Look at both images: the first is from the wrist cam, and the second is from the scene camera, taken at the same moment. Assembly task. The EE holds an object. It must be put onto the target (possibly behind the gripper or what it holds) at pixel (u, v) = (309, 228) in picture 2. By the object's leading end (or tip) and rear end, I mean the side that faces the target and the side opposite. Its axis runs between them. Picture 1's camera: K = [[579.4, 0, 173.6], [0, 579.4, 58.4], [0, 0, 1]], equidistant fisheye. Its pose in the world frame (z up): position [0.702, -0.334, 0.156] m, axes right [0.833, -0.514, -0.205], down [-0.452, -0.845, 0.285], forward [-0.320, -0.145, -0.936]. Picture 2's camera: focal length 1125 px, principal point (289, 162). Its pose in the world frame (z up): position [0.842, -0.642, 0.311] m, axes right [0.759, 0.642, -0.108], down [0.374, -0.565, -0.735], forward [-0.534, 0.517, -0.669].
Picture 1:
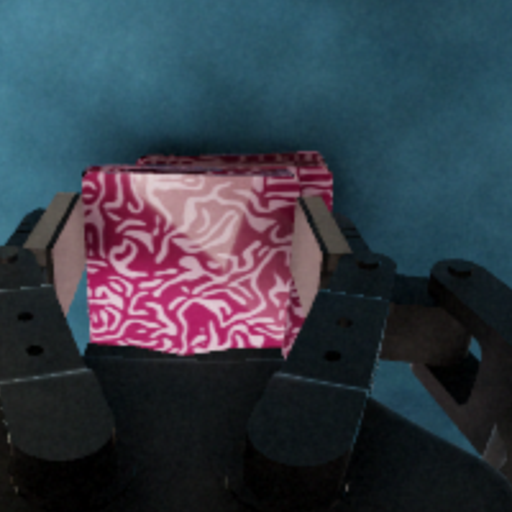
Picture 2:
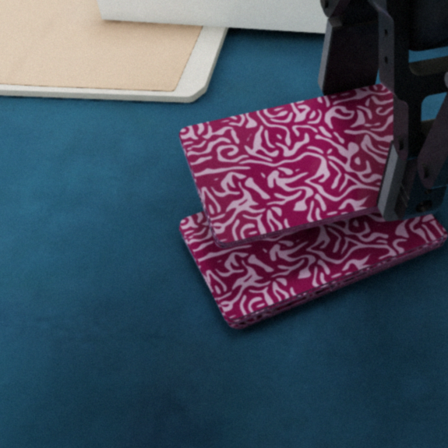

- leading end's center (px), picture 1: (185, 301)
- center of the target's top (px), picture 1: (238, 285)
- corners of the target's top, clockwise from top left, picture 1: (136, 164), (334, 166), (320, 377), (162, 369)
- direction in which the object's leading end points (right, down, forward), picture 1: [0.04, -0.20, 0.98]
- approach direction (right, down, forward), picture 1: [0.21, -0.29, 0.94]
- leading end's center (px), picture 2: (309, 164)
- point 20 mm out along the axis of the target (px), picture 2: (303, 190)
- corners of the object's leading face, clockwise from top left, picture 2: (177, 134), (390, 88), (446, 195), (217, 250)
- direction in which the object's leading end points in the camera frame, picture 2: [-0.03, 0.64, 0.76]
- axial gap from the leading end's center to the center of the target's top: 18.6 mm
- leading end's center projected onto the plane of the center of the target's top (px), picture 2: (314, 199)
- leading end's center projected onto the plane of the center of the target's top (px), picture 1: (196, 264)

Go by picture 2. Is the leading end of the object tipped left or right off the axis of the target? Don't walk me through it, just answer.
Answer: left

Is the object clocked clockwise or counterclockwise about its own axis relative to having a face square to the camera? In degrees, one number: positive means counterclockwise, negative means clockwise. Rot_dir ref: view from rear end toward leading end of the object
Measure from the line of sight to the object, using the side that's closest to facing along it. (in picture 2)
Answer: 22

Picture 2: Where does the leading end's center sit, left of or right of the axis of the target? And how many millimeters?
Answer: 3.4 mm right

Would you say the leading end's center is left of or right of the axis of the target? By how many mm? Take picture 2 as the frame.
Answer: 3.4 mm right

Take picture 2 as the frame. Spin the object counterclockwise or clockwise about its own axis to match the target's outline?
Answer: counterclockwise

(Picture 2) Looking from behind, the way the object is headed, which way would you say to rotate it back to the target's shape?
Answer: Counterclockwise.

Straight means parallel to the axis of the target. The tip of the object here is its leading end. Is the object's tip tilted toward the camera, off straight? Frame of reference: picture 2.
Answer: No.

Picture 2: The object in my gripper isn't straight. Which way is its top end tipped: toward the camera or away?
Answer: Toward the camera.

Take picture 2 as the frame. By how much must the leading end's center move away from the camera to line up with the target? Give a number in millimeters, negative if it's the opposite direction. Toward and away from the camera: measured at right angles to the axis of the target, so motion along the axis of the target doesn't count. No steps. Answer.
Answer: -14.9

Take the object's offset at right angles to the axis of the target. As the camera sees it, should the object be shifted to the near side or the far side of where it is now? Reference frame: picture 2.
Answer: the near side

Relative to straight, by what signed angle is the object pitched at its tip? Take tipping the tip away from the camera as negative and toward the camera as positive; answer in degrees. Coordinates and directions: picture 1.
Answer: -7°

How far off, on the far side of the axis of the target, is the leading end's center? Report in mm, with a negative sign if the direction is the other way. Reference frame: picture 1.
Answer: -4.7

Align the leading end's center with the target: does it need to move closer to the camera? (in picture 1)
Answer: no
